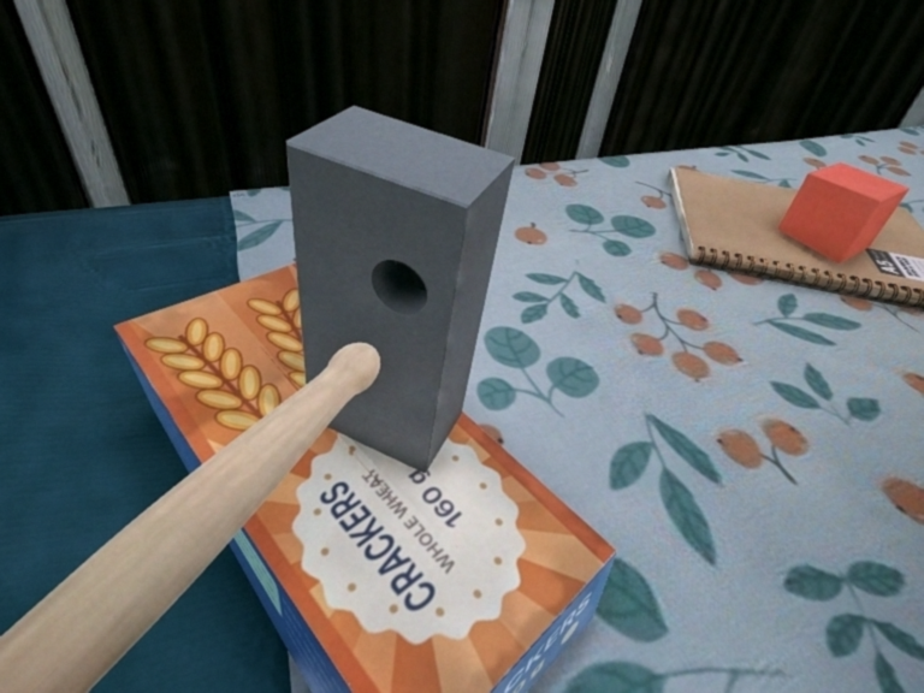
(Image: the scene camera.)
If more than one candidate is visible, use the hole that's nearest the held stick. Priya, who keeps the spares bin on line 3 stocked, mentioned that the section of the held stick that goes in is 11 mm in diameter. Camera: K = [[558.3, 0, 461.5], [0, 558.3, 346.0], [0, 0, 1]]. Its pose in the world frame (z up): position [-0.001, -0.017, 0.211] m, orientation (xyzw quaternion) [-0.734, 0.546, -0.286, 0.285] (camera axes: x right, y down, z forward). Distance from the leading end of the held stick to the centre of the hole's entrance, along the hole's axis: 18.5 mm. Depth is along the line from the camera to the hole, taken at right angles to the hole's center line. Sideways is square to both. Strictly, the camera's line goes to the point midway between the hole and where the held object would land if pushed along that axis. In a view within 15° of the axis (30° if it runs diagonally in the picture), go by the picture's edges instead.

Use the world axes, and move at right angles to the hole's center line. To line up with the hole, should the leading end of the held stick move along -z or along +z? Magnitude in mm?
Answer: 5.6 mm +z
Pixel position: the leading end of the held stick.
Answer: (373, 350)
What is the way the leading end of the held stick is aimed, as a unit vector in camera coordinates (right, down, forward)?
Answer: [0.55, -0.61, 0.57]
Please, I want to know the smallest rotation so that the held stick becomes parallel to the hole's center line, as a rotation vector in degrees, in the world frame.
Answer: [1, 7, 9]
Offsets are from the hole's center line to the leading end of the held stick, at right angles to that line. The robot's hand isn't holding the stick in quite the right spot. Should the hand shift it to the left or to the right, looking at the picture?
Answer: It should shift it to the left.
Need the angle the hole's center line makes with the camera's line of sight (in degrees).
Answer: 45
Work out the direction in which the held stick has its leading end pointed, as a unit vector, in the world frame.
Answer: [0.94, -0.32, 0.12]
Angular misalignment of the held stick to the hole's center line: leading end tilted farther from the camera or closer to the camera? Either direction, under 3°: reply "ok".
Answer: Closer
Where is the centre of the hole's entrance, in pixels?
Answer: (398, 288)
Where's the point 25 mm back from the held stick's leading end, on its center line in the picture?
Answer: (299, 420)
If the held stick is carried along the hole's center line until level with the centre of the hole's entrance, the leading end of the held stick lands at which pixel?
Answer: (409, 309)
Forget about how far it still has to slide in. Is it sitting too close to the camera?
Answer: No
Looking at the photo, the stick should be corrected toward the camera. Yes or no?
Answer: Yes
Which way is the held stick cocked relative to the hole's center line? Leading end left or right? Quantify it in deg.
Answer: 4° right
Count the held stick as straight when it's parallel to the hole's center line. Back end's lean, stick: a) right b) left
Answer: b
